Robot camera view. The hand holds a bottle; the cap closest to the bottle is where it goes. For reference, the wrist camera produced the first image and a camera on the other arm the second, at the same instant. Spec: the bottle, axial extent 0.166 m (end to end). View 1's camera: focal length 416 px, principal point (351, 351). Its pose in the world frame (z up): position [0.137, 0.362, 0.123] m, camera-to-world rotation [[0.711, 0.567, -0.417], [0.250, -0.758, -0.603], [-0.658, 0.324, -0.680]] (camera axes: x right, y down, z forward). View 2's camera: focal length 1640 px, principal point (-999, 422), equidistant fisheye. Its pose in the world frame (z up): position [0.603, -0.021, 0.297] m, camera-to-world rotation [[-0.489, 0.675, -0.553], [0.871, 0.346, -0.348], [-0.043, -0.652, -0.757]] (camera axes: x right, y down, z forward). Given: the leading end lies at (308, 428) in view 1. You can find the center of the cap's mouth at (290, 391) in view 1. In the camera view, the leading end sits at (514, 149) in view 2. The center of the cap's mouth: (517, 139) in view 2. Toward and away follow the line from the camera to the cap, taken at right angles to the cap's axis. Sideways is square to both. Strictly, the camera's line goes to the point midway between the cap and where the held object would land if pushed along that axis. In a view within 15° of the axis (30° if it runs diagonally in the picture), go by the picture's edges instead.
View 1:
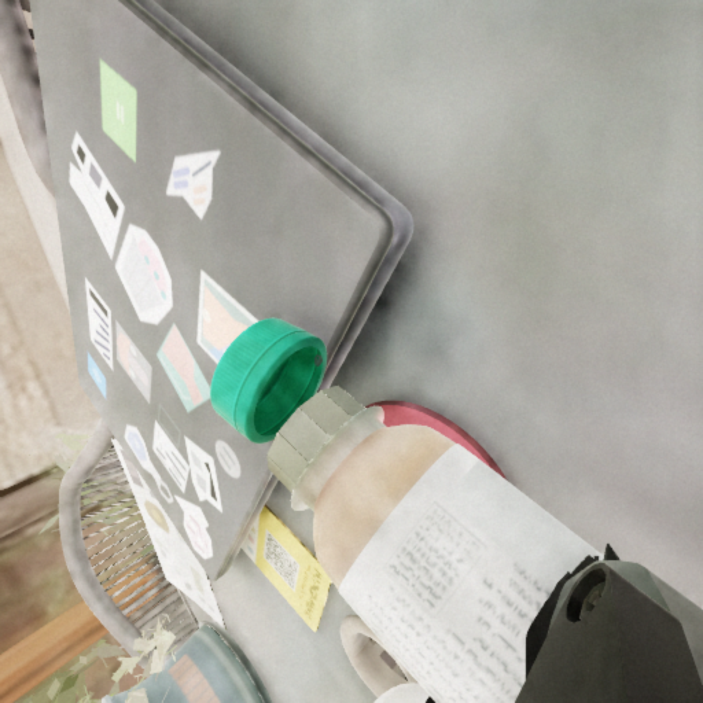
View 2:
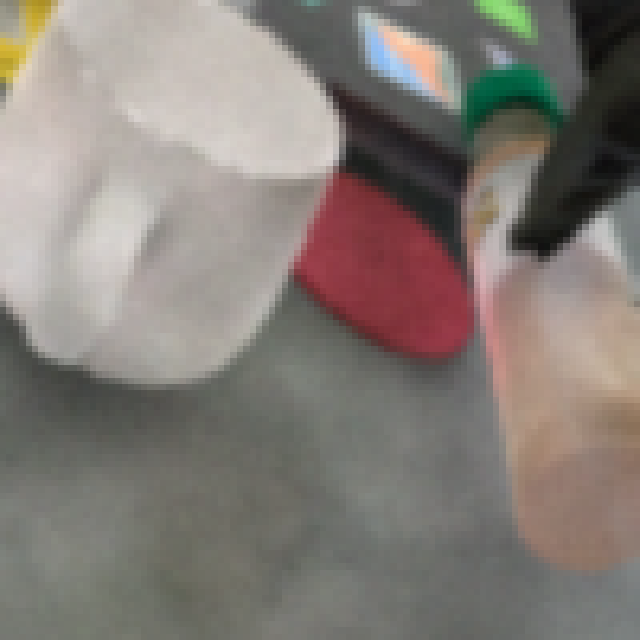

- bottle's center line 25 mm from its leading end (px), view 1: (364, 480)
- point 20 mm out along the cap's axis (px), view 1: (338, 422)
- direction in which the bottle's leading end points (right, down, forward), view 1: [-0.72, -0.56, 0.41]
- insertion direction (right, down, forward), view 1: [-0.81, -0.45, 0.37]
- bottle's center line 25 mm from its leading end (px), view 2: (527, 193)
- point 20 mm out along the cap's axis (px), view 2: (528, 179)
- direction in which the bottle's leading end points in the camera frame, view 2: [0.48, -0.69, 0.54]
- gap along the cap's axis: 11.6 mm
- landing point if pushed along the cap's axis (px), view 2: (508, 126)
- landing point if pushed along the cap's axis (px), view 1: (282, 410)
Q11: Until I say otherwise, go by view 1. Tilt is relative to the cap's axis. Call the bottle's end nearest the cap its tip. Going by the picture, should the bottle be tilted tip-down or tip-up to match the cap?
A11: tip-down
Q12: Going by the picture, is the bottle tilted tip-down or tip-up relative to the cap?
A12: tip-up
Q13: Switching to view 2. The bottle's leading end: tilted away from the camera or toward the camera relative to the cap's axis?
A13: away
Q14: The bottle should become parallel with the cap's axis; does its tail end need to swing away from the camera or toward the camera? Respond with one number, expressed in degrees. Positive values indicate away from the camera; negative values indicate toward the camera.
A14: +8
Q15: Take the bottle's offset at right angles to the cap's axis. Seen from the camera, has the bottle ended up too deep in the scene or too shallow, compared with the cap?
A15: Too shallow
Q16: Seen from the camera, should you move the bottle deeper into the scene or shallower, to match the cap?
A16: Deeper
